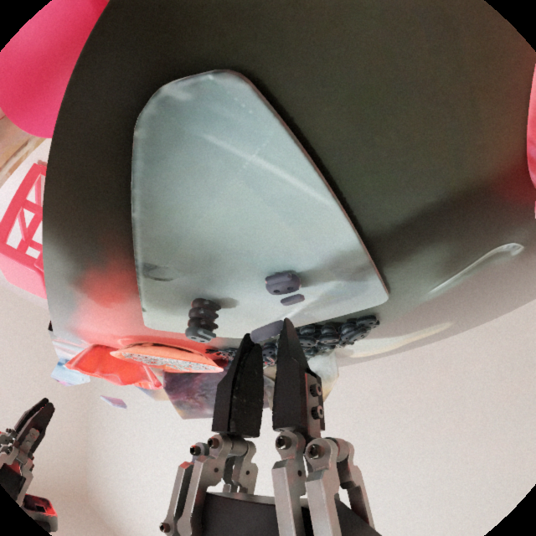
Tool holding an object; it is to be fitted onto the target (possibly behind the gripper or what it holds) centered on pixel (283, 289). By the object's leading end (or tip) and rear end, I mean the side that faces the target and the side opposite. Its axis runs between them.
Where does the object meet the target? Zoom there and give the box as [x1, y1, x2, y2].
[200, 230, 340, 370]
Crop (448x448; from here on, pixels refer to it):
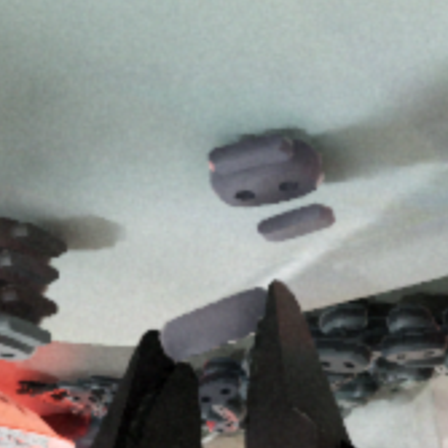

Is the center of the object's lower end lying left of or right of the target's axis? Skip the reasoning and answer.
Left

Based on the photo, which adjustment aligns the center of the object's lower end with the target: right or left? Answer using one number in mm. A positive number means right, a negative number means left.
+11

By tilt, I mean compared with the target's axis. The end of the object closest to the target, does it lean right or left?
It leans left.

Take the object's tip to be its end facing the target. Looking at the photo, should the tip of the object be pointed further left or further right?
It should be pointed further right.

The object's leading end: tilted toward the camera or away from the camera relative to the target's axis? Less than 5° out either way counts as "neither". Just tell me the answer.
Toward
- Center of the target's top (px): (266, 190)
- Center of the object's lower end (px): (212, 305)
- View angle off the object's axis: 85.9°
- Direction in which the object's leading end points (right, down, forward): [-0.35, -0.89, 0.29]
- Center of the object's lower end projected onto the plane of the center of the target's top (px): (211, 189)
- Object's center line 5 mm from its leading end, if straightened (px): (212, 332)
